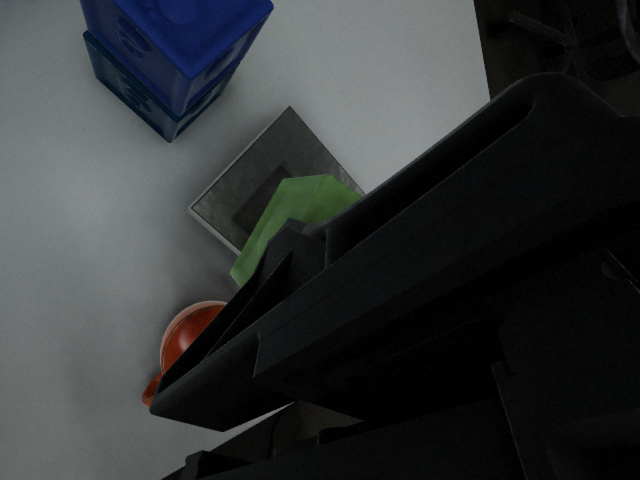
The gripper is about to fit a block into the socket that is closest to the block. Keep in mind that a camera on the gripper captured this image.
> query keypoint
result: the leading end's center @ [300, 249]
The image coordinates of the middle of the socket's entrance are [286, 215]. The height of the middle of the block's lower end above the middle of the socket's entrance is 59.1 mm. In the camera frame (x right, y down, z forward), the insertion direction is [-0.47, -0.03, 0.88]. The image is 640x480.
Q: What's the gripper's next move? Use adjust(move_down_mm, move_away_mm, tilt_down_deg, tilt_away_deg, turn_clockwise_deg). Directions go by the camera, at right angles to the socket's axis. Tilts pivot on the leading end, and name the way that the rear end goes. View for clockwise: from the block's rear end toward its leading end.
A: adjust(-19.9, 16.9, -6, 4, 13)
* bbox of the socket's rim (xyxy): [230, 158, 335, 271]
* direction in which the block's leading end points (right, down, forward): [-0.41, -0.13, 0.90]
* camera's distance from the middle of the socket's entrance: 24.0 cm
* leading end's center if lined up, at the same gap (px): [328, 212]
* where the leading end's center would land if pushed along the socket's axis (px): [263, 244]
